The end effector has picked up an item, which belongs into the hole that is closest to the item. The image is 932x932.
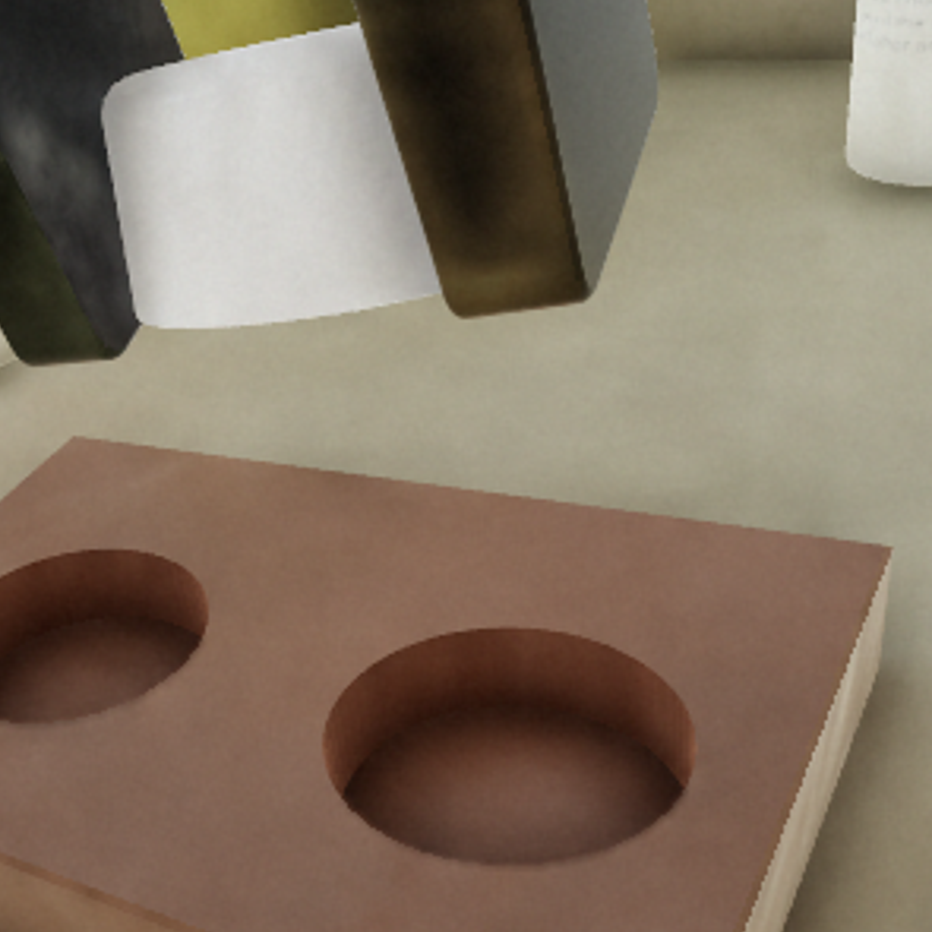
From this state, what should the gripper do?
Swing the item's back end 15° towards the camera, pivoting on its leading end. Move the item 7.3 mm right and 3.5 mm towards the camera. Then push it straight in.
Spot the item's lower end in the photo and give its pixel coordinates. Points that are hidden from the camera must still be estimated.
(331, 283)
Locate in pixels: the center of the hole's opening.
(500, 734)
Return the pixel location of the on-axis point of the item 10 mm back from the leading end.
(309, 113)
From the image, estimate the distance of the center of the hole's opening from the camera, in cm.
10.2 cm
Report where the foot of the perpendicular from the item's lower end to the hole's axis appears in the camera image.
(458, 285)
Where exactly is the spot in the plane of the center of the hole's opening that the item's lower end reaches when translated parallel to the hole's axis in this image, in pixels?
(397, 713)
